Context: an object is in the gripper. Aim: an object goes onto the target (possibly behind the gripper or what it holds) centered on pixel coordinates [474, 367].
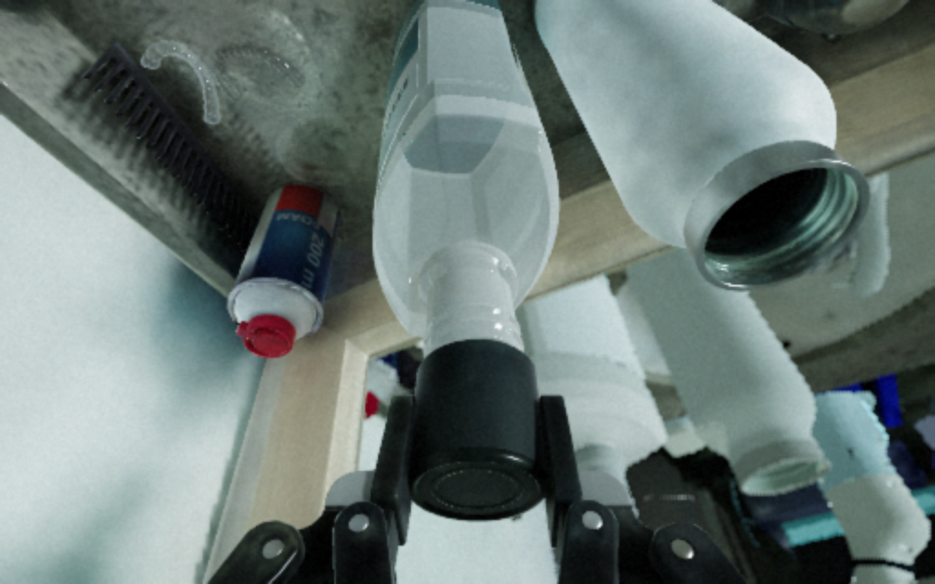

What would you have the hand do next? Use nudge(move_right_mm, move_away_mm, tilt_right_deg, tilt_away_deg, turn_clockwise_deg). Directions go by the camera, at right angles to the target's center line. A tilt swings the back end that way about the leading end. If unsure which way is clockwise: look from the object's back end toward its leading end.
nudge(-0.4, 0.8, 5, 3, 0)
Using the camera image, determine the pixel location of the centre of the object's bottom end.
(476, 378)
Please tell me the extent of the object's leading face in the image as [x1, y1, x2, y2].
[417, 338, 537, 412]
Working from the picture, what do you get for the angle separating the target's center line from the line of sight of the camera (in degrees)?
54 deg
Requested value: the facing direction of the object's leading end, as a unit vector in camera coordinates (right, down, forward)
[0.02, -0.67, 0.74]
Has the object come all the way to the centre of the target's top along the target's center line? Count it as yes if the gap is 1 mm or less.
no
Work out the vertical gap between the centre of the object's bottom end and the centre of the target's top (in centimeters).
0.5 cm
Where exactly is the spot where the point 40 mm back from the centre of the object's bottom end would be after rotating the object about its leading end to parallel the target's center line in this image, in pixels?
(487, 493)
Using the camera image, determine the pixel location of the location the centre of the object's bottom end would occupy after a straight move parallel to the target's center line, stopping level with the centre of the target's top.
(475, 365)
